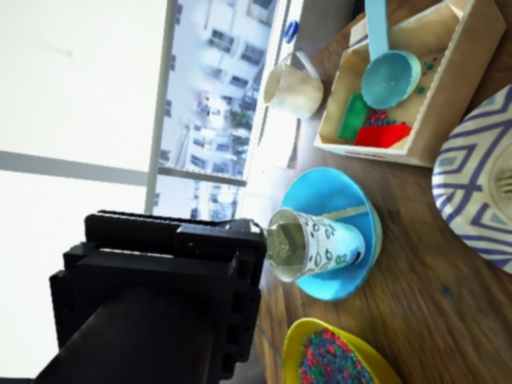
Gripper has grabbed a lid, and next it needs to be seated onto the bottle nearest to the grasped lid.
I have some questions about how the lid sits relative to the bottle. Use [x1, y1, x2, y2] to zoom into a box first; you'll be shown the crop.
[210, 190, 310, 290]
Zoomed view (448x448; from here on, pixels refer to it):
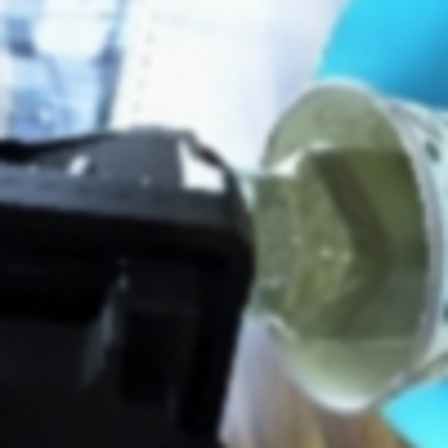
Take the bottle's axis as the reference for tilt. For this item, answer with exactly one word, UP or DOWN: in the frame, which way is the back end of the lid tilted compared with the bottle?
DOWN
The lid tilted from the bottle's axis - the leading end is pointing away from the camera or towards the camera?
Away
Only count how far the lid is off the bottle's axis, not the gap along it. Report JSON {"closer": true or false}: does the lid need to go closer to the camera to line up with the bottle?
{"closer": false}
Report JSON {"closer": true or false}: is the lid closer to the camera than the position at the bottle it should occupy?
{"closer": true}
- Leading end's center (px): [198, 235]
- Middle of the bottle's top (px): [229, 241]
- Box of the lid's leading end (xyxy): [151, 141, 256, 334]
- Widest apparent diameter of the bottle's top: 154 px
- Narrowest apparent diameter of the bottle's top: 69 px
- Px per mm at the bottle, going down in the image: 4.0
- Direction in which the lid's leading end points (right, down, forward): [0.83, 0.01, 0.56]
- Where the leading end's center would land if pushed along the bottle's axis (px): [257, 236]
